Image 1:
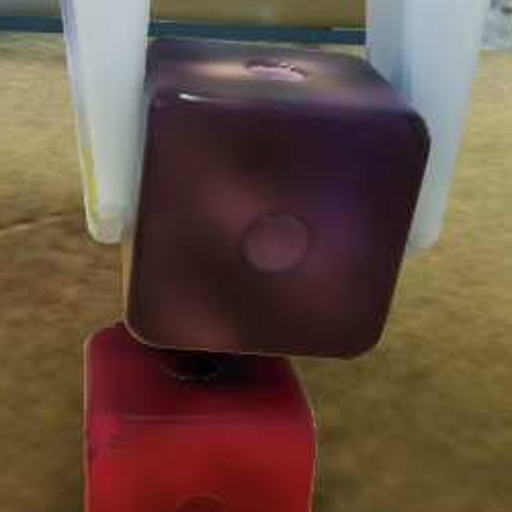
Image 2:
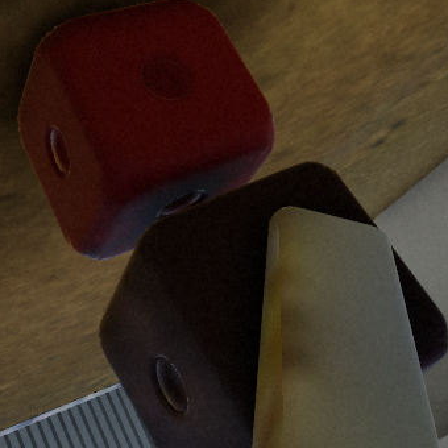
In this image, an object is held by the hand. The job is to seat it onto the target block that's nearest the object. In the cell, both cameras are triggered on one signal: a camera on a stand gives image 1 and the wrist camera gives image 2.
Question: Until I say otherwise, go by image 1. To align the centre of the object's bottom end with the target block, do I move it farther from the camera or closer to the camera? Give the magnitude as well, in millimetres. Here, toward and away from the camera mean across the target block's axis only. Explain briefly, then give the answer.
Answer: Image 1: leading end at (237, 299), target block at (192, 362)
Image 2: leading end at (203, 240), target block at (182, 205)
Let g be the gap along the axis, d the offset away from image 1's camera, and s the offset to the right in image 1
s ≈ 6.3 mm
In image 1 it looks 9.9 mm out along the axis: 0.87 g + 0.5 d - 0.01 s = 9.9
In image 2 it looks 0.5 mm across the axis (right is positive): -0.8 d + 0.6 s = 0.5
Solving: g = 9.1 mm, d = 4.1 mm
So: 4.1 mm closer

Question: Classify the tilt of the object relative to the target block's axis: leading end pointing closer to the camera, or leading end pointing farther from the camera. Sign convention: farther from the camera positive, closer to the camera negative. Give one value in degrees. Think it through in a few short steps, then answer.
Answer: Leading end at (237, 299)
30 mm back along its center line: (269, 110)
If it were straight, that would be at (249, 106)
The difference has a component of 2.2 px closer to the camera
At about 1.76 px/mm, that's 2.2 / 1.76 = 1.2 mm
Its tail end leans asin(1.2 / 30) = 2° that way, so its leading end points farther from the camera
So: 2

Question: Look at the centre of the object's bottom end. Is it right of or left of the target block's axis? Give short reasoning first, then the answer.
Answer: Leading end at (237, 299), target block at (192, 362)
Gap along the axis ≈ 9.2 mm
Pushed straight on, it lands at (233, 352)
Its miss has a component of 40.8 px right
Scale that way ≈ 6.49 px/mm
Offset = 40.8 / 6.49 = 6.3 mm
So: right

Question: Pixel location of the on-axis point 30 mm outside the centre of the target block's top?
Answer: (200, 175)

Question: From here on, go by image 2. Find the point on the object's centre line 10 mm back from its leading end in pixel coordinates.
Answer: (237, 292)

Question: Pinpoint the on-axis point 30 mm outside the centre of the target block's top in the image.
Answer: (265, 365)

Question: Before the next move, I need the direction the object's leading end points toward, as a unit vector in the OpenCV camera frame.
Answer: [-0.53, -0.73, 0.43]

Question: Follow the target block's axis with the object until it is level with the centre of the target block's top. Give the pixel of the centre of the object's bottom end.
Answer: (178, 192)
